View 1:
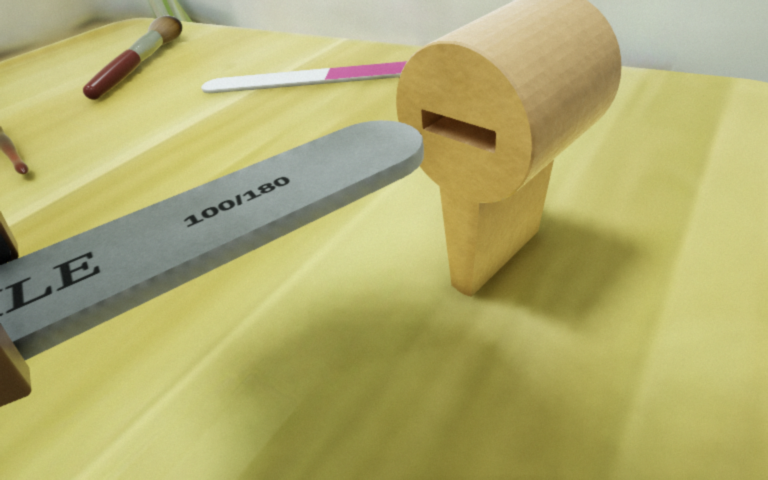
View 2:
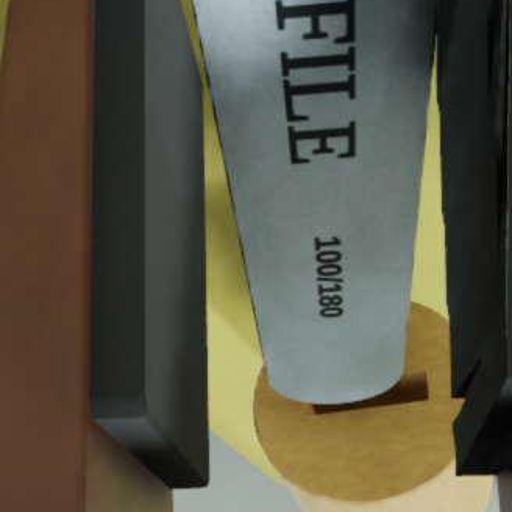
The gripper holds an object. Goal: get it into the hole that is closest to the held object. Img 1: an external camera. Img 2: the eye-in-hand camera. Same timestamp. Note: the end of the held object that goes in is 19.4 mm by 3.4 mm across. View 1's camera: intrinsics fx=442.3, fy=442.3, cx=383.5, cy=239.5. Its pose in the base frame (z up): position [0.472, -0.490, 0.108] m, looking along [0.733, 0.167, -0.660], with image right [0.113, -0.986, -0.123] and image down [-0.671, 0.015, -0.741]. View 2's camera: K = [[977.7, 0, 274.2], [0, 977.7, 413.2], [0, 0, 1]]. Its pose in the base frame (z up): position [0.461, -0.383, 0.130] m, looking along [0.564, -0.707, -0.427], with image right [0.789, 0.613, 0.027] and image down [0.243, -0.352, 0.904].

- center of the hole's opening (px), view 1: [456, 130]
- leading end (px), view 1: [412, 133]
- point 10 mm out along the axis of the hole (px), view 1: [428, 149]
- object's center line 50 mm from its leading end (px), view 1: [160, 244]
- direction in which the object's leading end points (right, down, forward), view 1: [0.81, -0.44, 0.39]
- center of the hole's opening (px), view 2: [364, 394]
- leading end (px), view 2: [335, 394]
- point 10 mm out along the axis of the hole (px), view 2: [354, 367]
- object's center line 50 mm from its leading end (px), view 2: [325, 198]
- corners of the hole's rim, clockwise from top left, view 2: [302, 388], [425, 371], [429, 399], [303, 416]
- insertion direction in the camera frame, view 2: [0.24, 0.41, 0.88]
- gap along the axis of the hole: 17 mm
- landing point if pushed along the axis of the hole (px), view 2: [354, 436]
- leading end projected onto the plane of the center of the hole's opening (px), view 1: [464, 101]

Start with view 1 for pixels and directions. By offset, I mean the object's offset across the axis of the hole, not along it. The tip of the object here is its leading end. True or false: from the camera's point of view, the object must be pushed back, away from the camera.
True

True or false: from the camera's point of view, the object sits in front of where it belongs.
True

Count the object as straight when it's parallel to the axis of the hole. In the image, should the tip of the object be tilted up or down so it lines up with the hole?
up

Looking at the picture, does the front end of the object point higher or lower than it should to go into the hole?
lower

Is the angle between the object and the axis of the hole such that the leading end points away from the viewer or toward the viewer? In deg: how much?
toward, 6°
